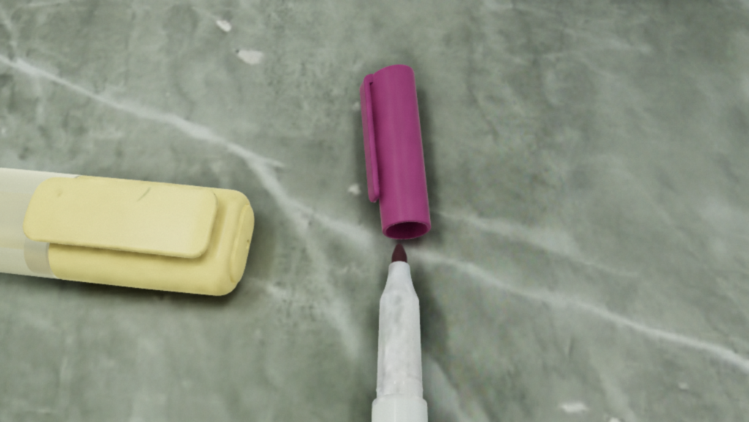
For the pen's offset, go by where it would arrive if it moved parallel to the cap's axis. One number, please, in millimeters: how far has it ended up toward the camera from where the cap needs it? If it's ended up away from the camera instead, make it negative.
+3.5 mm

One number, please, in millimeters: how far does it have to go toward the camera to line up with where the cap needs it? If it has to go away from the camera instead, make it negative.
-3.5 mm

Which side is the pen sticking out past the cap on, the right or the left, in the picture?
left

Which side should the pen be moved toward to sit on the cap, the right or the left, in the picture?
right

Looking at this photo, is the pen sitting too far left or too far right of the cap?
It's sitting too far left.

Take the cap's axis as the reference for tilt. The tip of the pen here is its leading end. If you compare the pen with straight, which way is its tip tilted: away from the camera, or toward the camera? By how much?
Away from the camera, 14 degrees

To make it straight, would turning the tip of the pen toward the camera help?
Yes

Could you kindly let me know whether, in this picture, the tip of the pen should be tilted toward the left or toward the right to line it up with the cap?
The tip should be tilted toward the left.

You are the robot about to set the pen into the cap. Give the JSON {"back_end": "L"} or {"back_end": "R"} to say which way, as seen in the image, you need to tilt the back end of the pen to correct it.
{"back_end": "R"}

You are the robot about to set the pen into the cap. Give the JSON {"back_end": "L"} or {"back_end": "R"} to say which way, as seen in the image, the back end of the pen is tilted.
{"back_end": "L"}
